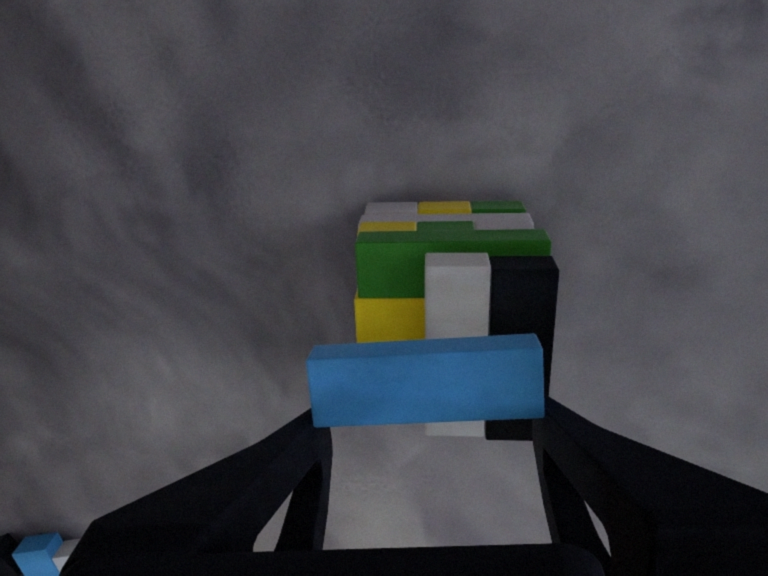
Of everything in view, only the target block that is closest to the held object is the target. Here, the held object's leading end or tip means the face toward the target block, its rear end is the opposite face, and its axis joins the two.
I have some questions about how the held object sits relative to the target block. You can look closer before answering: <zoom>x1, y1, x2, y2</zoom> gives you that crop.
<zoom>200, 150, 560, 510</zoom>
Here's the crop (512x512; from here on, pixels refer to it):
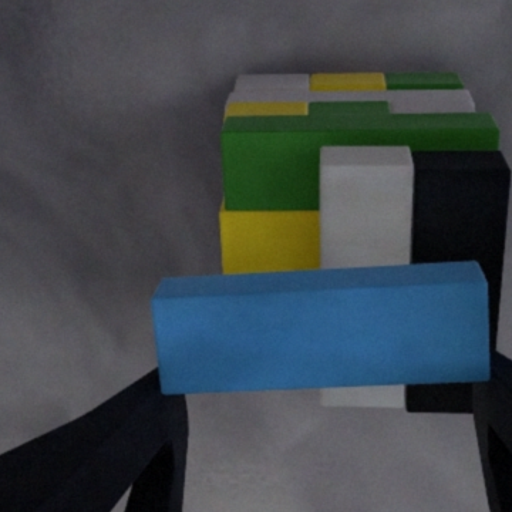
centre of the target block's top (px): (271, 250)
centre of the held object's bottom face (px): (320, 315)
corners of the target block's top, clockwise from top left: (217, 211), (321, 210), (323, 287), (222, 288)
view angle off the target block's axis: 27°
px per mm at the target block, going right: 5.1
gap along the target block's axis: 28.7 mm
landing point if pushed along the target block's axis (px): (322, 238)

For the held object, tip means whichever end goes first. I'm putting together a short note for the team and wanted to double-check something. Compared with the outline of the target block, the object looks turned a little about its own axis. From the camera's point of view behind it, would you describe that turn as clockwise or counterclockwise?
Counterclockwise

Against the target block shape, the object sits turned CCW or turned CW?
CCW

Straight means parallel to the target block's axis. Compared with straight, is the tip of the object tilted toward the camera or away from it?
The tip is tilted 9° away from the camera.

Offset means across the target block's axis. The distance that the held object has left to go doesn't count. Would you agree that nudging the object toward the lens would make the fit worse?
Yes

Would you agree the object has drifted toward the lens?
Yes
